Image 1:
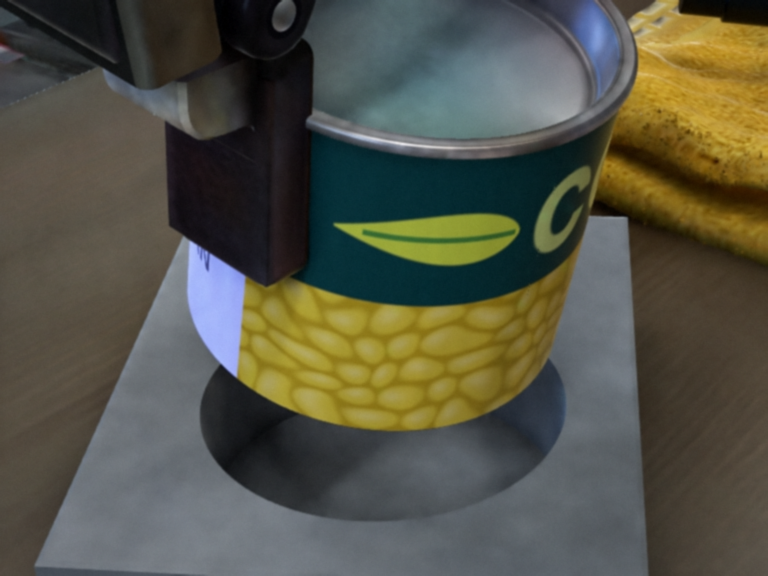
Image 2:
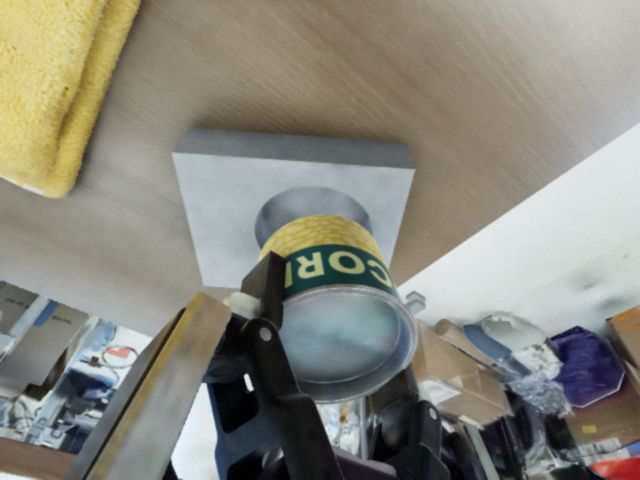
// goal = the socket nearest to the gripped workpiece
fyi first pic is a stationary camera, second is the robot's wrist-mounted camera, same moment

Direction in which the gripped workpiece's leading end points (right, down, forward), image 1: [-0.13, 0.75, 0.65]
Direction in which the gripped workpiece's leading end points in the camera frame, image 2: [-0.11, -0.52, 0.85]
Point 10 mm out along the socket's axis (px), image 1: (380, 354)
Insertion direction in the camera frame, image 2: [0.04, -0.66, 0.75]
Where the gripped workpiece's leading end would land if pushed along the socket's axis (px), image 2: (321, 236)
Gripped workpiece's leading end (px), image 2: (319, 268)
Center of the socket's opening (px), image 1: (382, 398)
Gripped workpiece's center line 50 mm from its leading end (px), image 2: (333, 341)
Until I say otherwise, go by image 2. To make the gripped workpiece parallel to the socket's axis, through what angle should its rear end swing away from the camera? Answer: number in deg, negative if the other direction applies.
10
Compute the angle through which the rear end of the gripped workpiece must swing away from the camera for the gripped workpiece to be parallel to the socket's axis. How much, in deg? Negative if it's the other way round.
10
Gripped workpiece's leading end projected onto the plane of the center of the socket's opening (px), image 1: (378, 413)
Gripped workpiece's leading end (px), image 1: (373, 297)
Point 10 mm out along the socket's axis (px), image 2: (312, 247)
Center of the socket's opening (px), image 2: (313, 235)
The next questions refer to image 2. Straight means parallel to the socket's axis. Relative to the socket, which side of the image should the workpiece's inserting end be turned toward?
Right
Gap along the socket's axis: 25 mm
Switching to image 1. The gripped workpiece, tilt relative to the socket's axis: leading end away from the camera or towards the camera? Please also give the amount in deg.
Away, 9°
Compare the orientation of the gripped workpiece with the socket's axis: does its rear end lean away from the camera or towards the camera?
Towards
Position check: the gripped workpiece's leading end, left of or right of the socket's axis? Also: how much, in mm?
Left, 1 mm
